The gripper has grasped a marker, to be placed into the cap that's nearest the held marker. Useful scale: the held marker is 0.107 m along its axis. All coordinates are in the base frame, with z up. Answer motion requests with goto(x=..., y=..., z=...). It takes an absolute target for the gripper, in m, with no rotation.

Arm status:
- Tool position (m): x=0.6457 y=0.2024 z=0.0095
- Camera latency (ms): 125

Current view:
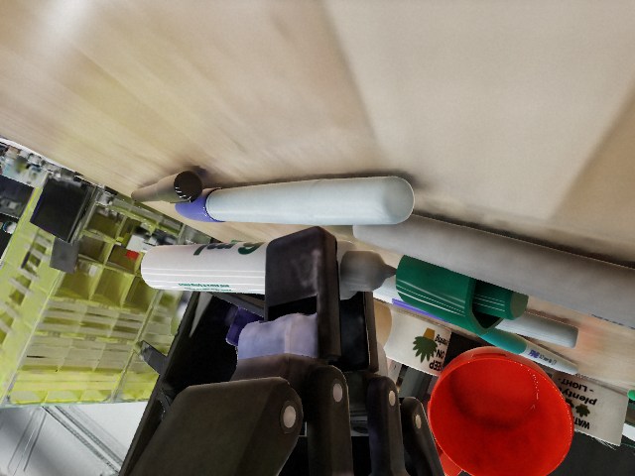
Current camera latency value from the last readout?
125 ms
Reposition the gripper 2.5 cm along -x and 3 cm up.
goto(x=0.6207, y=0.2024, z=0.0395)
